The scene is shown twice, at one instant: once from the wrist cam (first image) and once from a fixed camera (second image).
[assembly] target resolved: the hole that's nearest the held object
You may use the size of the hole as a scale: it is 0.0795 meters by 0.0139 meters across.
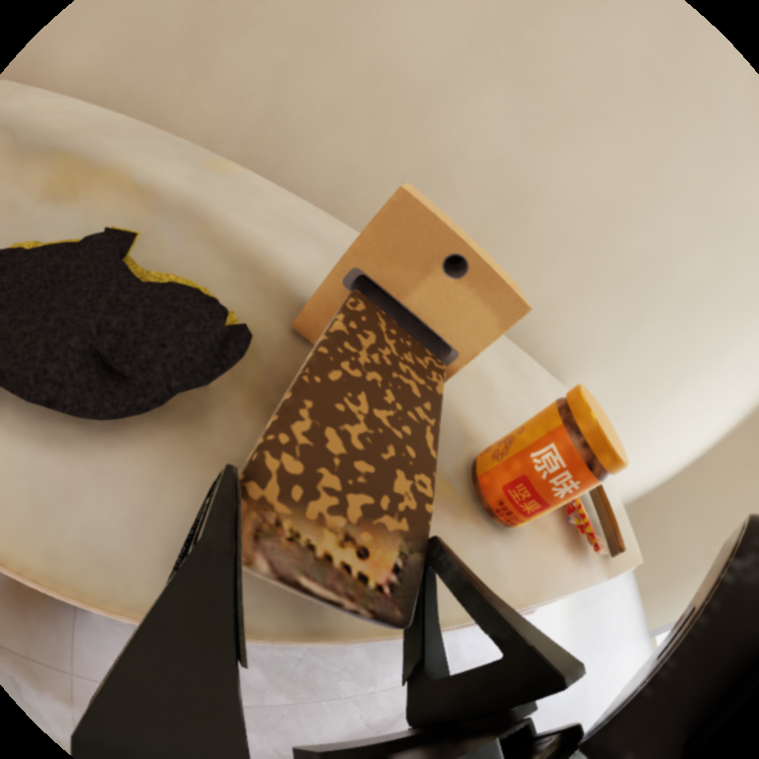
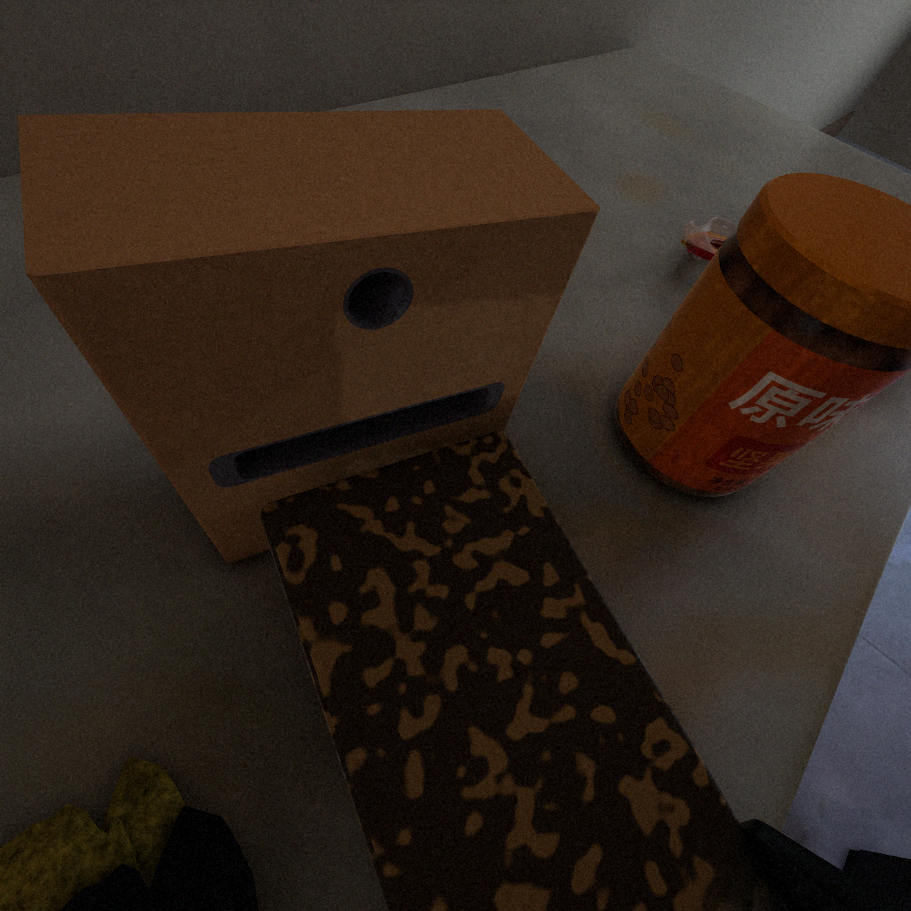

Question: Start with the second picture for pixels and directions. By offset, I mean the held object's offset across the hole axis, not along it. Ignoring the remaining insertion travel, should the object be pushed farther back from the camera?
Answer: No.
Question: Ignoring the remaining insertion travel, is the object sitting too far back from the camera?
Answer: Yes.
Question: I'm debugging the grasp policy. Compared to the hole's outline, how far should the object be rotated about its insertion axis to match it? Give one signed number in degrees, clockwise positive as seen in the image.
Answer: -2.1°
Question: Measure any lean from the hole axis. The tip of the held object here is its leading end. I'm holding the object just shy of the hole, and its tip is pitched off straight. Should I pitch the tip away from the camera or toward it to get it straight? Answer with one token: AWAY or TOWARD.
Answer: AWAY
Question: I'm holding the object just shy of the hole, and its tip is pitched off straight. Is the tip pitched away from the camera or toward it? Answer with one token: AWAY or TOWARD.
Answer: TOWARD
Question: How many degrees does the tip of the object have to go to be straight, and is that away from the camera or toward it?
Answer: 4.5°, away from the camera
